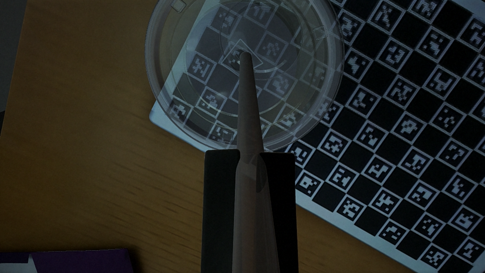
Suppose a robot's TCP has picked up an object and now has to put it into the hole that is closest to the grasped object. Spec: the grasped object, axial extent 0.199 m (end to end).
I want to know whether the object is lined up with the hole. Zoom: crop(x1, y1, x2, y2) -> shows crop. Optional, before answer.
crop(190, 0, 290, 100)
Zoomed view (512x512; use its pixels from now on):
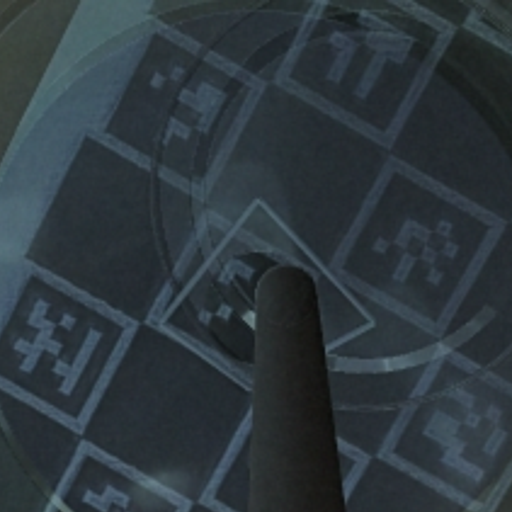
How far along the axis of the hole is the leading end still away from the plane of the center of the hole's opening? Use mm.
Unclear when looking along the axis: about 0 to 9 mm. A look from the side would help.
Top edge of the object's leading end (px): (286, 263)
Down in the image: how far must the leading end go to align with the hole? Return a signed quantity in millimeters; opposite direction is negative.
1
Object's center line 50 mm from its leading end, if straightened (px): (192, 389)
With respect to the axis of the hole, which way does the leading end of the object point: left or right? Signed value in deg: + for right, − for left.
-9
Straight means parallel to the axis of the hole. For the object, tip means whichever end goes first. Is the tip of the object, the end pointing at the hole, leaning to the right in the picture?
No
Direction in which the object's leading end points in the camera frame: [0.00, -0.31, 0.95]
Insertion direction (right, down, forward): [0.15, -0.30, 0.94]
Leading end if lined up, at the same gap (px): (267, 302)
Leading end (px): (286, 295)
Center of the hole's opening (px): (270, 298)
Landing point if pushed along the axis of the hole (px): (290, 292)
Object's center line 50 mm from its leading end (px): (291, 392)
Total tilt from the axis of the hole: 9°
